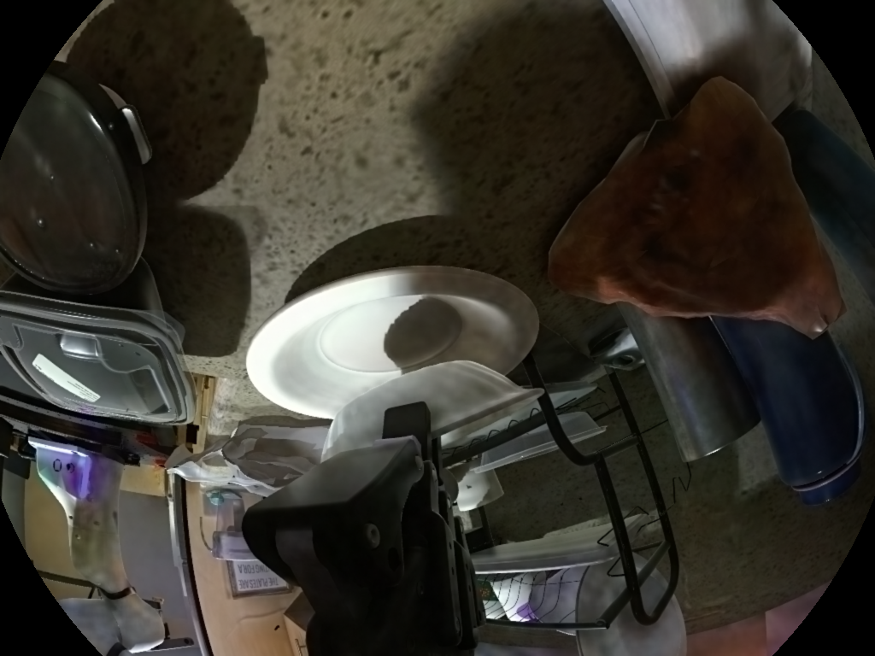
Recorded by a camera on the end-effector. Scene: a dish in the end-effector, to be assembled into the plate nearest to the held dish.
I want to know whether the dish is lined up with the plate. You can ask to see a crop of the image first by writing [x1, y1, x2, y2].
[130, 120, 580, 570]
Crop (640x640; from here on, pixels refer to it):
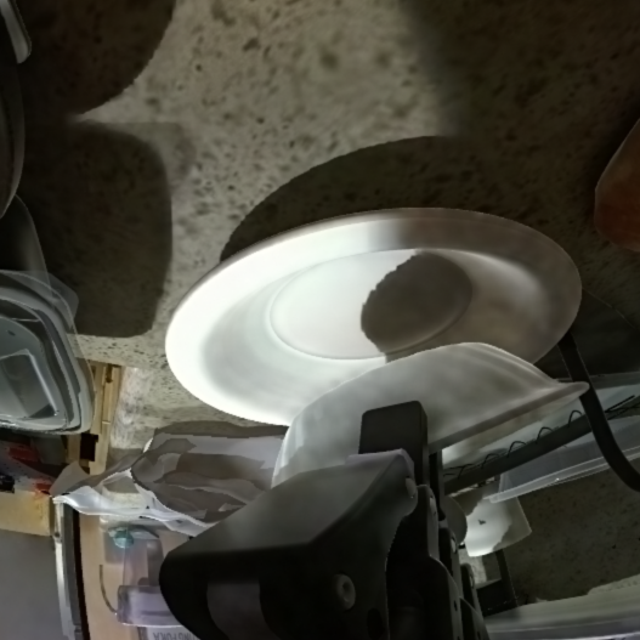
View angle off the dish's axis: 77 deg
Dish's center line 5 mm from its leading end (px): (395, 397)
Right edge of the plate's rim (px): (553, 331)

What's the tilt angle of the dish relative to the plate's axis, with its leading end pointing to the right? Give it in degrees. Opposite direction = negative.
-11

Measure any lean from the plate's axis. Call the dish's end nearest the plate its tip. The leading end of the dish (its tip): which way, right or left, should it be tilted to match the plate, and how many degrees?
Right, 11°

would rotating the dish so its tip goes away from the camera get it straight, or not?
yes

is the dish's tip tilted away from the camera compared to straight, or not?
no
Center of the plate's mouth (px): (381, 365)
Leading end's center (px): (391, 389)
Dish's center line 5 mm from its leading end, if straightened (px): (393, 397)
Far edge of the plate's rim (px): (392, 418)
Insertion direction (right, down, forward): [-0.22, -0.83, 0.51]
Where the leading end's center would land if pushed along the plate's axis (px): (386, 361)
